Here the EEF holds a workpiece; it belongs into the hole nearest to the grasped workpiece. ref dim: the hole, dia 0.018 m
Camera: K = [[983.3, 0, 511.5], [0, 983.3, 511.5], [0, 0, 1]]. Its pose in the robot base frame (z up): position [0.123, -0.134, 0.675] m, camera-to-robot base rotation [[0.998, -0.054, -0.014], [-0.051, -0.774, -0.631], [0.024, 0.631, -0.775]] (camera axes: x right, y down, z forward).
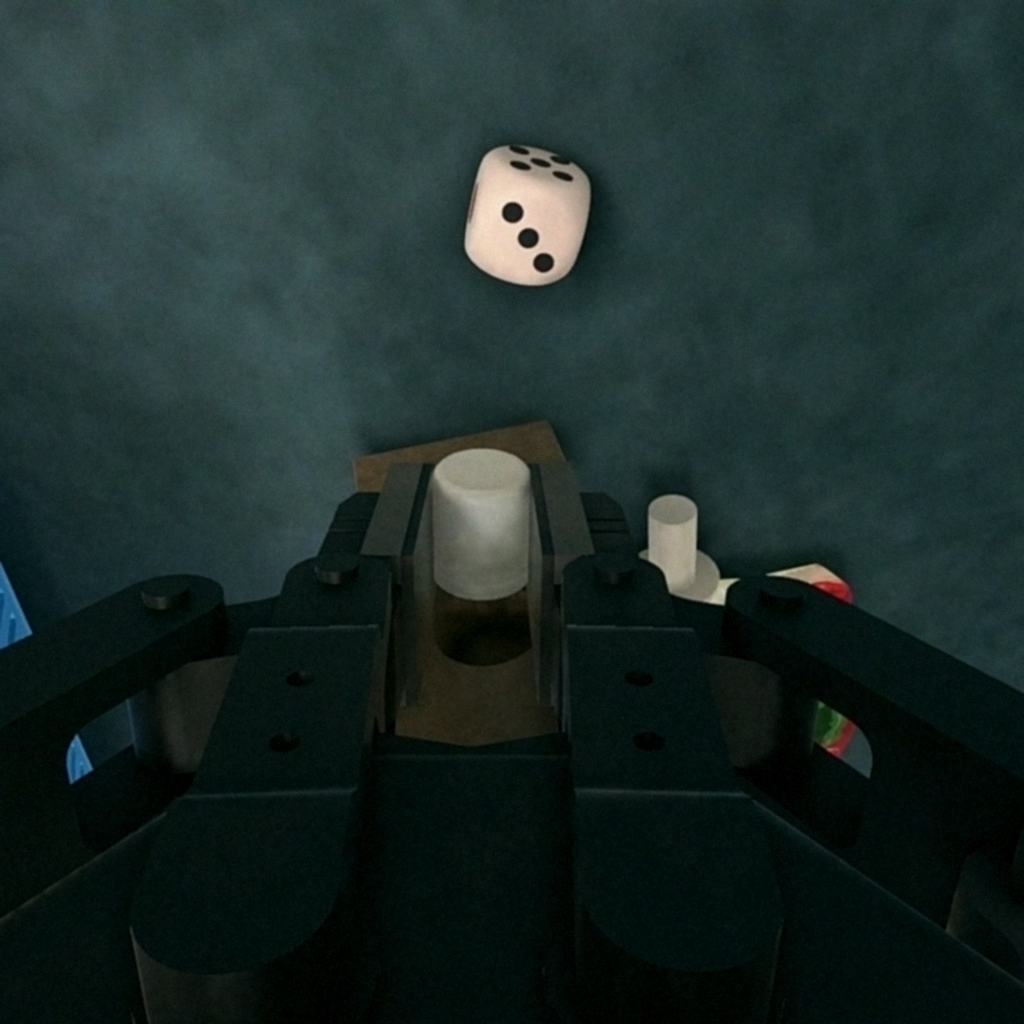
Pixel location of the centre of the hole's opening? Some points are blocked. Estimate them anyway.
(487, 623)

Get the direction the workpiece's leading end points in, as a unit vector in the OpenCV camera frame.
[-0.02, 0.83, 0.55]

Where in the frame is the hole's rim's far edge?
(481, 585)

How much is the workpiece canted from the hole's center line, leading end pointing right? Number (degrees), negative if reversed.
-7

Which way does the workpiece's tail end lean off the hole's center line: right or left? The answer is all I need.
Right

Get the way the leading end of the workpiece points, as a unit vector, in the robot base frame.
[-0.07, -0.99, 0.10]

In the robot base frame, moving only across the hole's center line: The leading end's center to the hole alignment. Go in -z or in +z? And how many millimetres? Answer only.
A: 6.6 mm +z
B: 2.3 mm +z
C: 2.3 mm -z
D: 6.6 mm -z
A

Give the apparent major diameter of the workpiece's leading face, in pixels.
101

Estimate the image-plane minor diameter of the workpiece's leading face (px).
60

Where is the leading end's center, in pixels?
(481, 569)

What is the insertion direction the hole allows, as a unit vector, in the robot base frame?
[0.05, -1.00, 0.00]

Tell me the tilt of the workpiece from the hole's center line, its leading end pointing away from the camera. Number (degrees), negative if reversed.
-5

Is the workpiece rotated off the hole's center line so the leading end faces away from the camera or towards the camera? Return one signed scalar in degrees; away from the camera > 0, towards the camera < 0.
-5

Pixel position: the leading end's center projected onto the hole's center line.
(483, 597)

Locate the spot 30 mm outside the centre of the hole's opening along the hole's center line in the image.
(463, 474)

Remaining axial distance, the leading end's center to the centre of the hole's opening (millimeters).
5.8 mm

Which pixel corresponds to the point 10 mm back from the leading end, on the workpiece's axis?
(481, 517)

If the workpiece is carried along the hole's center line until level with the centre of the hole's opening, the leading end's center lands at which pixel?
(486, 594)

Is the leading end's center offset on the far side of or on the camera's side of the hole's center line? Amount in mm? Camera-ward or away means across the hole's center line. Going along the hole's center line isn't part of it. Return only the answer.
6.5 mm to the far side

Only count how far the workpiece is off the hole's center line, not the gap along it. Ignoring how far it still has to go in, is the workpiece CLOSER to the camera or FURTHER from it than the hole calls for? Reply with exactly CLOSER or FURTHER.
FURTHER

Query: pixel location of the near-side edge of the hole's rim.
(494, 665)
